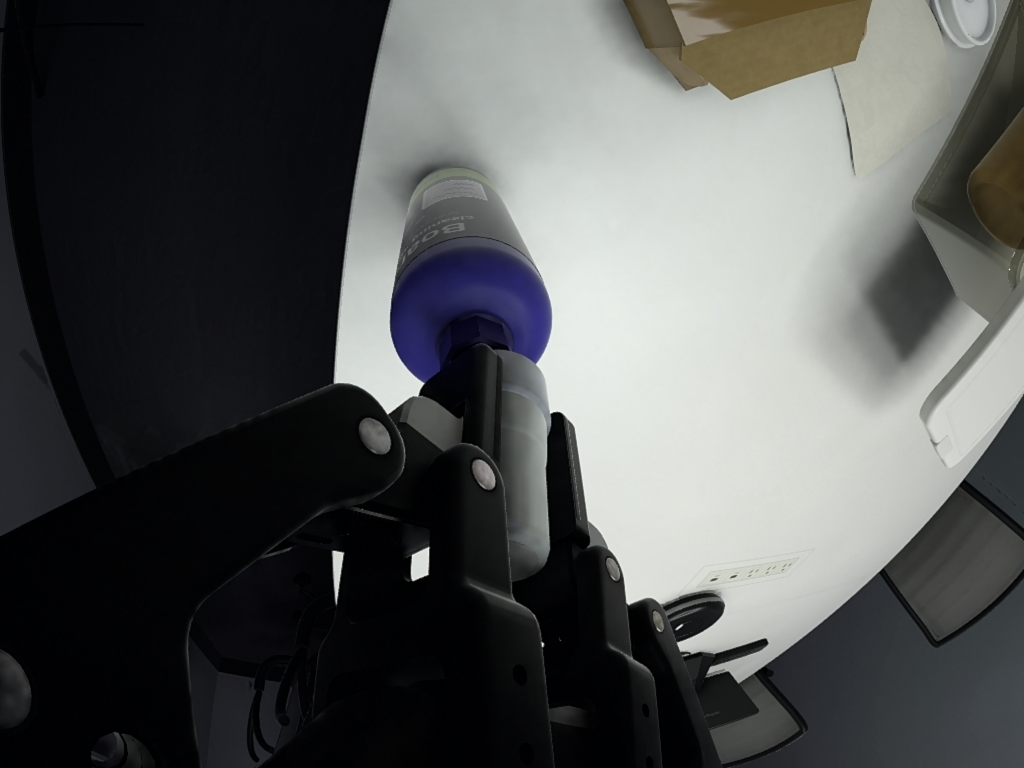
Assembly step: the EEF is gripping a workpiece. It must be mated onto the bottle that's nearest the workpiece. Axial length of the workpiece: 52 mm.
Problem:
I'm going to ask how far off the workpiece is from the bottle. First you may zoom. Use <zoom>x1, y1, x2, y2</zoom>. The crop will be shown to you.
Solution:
<zoom>410, 260, 610, 460</zoom>
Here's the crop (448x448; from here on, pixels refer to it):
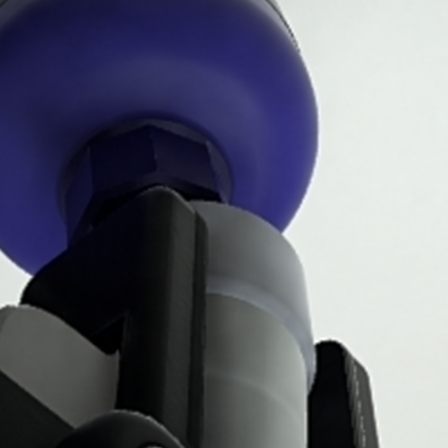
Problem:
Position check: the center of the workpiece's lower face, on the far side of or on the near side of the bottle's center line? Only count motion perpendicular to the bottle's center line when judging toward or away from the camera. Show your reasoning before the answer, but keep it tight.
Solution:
Leading end at (197, 290), bottle at (154, 244)
Gap along the axis ≈ 3.8 mm
Pushed straight on, it lands at (193, 270)
Its miss has a component of 33.0 px to the far side
Scale that way ≈ 6.93 px/mm
Offset = 33.0 / 6.93 = 4.8 mm
Answer: far side
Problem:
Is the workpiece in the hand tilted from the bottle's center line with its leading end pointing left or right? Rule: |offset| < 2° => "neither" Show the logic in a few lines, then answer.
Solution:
Leading end at (197, 290)
10 mm back along its center line: (196, 346)
If it were straight, that would be at (208, 346)
The difference has a component of 11.7 px left
At about 9.29 px/mm, that's 11.7 / 9.29 = 1.3 mm
Its rear end leans asin(1.3 / 10) = 7° that way, so its leading end points right
Answer: right
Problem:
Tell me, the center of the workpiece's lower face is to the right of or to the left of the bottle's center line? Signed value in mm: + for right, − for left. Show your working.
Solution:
Leading end at (197, 290), bottle at (154, 244)
Gap along the axis ≈ 3.8 mm
Pushed straight on, it lands at (193, 270)
Its miss has a component of 33.7 px right
Scale that way ≈ 8.58 px/mm
Offset = 33.7 / 8.58 = 3.9 mm
Answer: +3.9
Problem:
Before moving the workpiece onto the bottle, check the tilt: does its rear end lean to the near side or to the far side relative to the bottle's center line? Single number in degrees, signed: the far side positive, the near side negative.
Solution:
-1
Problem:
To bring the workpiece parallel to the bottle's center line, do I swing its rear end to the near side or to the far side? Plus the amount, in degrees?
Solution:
1° to the far side
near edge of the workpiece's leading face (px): (182, 198)
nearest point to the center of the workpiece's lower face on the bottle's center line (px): (157, 263)
